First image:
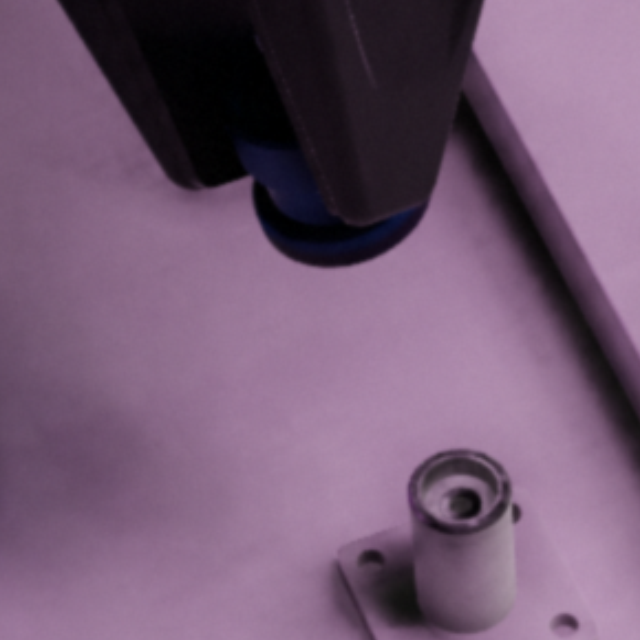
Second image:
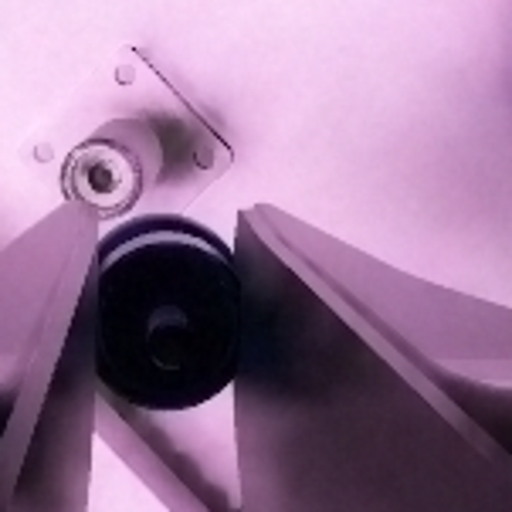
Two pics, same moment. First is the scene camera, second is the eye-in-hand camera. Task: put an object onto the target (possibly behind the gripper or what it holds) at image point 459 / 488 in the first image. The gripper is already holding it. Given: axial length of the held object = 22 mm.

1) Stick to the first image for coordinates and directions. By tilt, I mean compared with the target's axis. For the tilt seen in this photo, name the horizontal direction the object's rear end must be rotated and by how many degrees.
Right, 11°
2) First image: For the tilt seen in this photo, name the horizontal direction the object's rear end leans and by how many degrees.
Left, 11°
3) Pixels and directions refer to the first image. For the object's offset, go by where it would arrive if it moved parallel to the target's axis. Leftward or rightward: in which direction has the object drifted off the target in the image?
Leftward
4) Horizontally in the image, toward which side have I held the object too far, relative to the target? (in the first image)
The left.
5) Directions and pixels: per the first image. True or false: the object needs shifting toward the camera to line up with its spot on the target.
True
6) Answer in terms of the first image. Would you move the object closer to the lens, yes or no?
Yes
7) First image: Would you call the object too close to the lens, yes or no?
No
